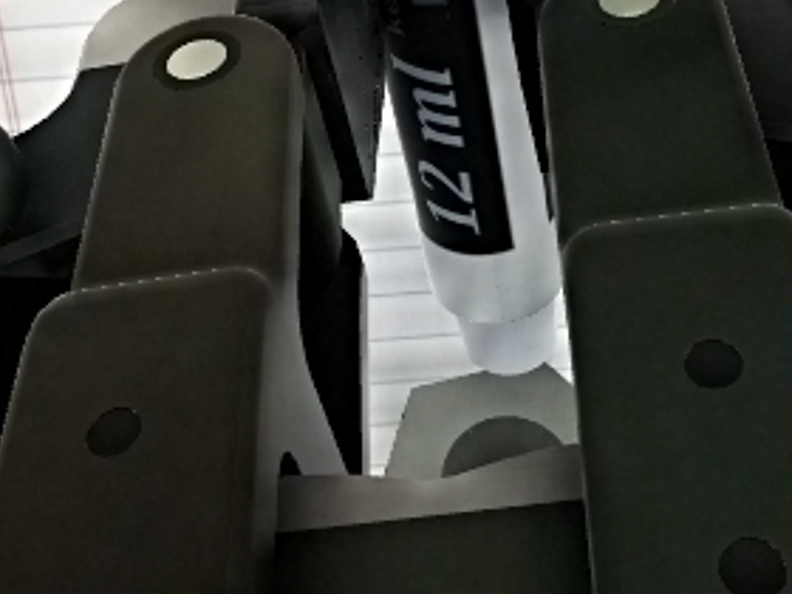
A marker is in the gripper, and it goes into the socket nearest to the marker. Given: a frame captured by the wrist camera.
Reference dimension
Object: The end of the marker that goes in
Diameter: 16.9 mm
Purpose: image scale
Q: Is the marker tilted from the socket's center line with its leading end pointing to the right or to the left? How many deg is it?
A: Right, 7.6 degrees

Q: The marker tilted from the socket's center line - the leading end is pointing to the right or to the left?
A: Right

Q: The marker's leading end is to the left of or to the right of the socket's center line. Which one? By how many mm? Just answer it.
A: 0 mm

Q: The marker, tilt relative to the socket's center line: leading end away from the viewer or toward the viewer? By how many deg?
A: Toward, 10.9 degrees

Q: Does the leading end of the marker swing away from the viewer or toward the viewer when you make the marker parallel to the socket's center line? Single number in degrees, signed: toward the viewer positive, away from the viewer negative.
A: -10.9

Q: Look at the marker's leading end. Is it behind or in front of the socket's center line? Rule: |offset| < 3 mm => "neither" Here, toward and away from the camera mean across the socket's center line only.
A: Behind

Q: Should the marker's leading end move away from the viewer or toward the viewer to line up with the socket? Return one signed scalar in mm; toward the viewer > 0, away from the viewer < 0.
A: 10
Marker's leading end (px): [510, 336]
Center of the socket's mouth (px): [508, 479]
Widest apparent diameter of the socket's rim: 135 px
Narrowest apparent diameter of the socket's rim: 129 px
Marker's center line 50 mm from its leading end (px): [454, 18]
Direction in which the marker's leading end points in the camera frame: [0.15, 0.78, 0.61]
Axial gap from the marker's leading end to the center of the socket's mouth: 21 mm
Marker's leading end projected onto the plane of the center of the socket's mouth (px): [508, 409]
